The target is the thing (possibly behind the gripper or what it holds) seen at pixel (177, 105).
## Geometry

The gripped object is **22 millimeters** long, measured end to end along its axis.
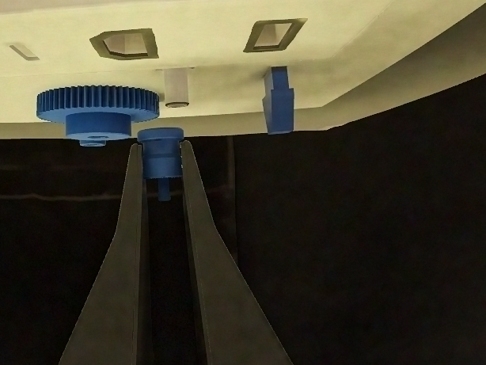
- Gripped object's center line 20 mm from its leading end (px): (163, 193)
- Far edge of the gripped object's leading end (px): (160, 133)
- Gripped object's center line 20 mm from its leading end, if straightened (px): (162, 193)
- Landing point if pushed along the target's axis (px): (159, 100)
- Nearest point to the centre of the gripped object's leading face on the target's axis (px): (178, 133)
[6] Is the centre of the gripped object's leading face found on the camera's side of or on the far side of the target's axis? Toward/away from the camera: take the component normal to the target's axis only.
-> Camera's side
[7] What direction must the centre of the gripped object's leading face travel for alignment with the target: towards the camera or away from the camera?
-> Away
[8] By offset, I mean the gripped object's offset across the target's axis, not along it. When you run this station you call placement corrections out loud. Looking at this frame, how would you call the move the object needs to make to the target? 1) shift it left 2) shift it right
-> 2
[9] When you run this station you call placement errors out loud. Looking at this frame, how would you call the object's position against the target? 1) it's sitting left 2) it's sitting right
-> 1
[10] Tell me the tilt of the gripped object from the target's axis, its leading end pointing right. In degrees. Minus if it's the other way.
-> -1
